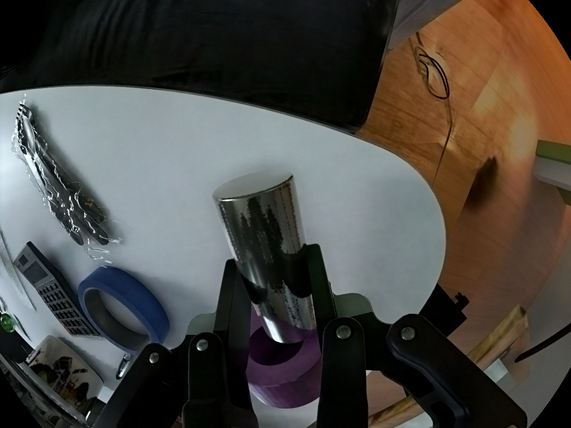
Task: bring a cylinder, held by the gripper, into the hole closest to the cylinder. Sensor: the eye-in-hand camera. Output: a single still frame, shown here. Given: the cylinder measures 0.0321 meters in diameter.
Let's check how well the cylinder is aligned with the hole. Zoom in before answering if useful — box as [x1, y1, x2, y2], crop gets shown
[70, 108, 390, 428]
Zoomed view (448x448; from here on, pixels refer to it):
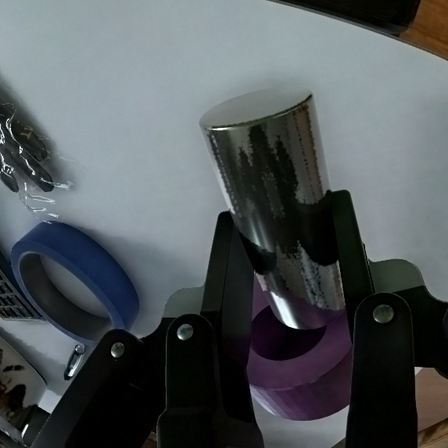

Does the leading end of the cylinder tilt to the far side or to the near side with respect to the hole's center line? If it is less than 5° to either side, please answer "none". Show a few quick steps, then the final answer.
Leading end at (310, 297)
50 mm back along its center line: (280, 199)
If it were straight, that would be at (268, 194)
The difference has a component of 8.5 px to the near side
At about 1.34 px/mm, that's 8.5 / 1.34 = 6.3 mm
Its tail end leans asin(6.3 / 50) = 7° that way, so its leading end points to the far side
So: far side

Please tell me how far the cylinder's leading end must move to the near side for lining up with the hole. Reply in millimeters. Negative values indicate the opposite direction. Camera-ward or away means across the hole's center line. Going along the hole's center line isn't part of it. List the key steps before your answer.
Leading end at (310, 297), hole at (286, 326)
Gap along the axis ≈ 7.5 mm
Pushed straight in, it lands at (315, 309)
Its miss has a component of 4.5 px to the far side
Scale that way ≈ 1.71 px/mm
Offset = 4.5 / 1.71 = 2.6 mm
So: 2.6

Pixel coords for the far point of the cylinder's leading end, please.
(297, 272)

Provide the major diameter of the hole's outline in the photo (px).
83 px

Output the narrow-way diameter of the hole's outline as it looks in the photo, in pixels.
59 px

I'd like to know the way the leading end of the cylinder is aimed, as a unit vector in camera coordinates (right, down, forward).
[0.20, 0.89, 0.41]

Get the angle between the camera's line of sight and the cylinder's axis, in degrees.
39°
